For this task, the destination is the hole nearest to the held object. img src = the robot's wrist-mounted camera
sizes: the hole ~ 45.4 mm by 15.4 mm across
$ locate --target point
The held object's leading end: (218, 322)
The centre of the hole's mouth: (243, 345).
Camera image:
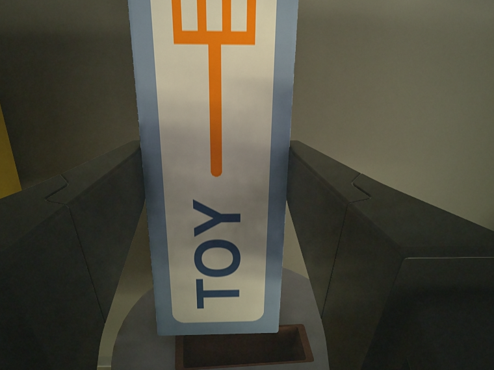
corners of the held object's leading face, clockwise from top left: (161, 312), (274, 310), (278, 333), (157, 336)
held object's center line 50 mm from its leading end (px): (216, 198)
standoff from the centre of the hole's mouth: 13.0 mm
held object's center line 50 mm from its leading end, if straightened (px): (226, 211)
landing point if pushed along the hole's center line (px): (216, 345)

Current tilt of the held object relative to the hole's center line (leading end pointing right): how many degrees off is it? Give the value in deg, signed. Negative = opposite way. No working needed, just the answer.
4

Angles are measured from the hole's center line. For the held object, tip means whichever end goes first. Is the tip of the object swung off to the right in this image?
Yes.

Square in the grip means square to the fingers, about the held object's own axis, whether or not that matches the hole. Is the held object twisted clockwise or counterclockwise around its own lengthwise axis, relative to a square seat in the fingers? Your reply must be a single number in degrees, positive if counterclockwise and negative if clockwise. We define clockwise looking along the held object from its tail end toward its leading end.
0

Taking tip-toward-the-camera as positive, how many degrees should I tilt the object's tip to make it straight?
-8 degrees

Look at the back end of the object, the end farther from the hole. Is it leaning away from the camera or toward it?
Away

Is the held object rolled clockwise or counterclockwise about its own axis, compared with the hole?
clockwise

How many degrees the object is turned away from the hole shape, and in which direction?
5° clockwise

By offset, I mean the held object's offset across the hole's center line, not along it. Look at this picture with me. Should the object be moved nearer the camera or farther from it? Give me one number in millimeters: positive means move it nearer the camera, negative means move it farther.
-1.1 mm

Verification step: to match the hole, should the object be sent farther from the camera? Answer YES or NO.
YES

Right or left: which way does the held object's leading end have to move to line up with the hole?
right

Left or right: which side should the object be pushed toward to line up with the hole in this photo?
right
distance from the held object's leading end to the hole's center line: 10.1 mm
